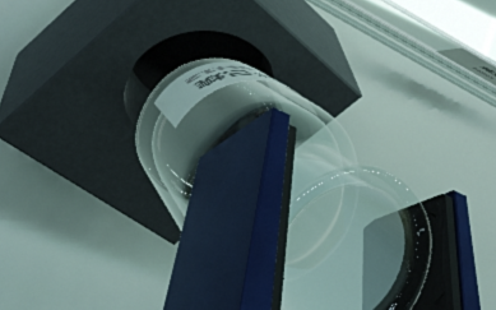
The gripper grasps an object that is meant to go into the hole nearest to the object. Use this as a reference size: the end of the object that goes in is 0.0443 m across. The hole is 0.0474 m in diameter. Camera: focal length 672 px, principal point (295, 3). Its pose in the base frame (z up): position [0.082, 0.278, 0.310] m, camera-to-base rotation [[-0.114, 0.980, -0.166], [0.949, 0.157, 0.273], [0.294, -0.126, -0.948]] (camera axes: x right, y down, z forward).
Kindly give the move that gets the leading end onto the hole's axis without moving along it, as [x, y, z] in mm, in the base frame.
[-2.1, -2.0, 1.6]
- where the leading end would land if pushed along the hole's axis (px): (206, 103)
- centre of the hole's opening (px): (201, 95)
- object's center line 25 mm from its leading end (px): (235, 154)
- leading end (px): (208, 127)

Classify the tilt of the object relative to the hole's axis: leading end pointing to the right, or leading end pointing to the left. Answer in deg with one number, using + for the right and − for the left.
-15

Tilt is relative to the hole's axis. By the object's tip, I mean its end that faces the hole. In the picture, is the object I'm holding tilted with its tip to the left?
Yes

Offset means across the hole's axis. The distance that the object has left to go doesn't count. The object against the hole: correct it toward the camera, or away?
toward the camera

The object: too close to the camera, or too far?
Too far

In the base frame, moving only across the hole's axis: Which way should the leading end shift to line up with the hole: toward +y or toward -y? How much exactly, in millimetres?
2.0 mm -y
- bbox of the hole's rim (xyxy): [124, 30, 275, 154]

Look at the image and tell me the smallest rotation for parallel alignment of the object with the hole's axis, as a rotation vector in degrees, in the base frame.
[7, 23, -5]
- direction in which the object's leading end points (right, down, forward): [-0.40, -0.11, 0.91]
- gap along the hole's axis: 12.1 mm

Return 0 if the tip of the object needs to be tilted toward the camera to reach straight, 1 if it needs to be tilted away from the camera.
0
